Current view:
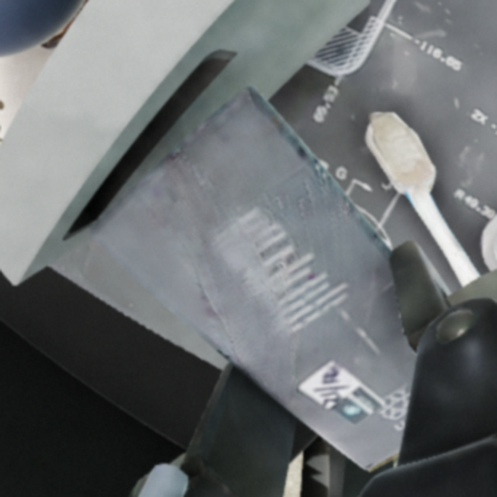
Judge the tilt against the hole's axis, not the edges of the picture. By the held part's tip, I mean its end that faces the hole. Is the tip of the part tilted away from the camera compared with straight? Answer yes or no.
no

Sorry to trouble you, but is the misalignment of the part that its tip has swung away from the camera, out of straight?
No

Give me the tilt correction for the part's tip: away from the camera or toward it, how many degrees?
Away from the camera, 12°

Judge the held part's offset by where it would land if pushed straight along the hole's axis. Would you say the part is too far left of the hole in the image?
No

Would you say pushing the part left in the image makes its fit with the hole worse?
No

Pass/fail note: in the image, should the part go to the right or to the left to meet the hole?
To the left
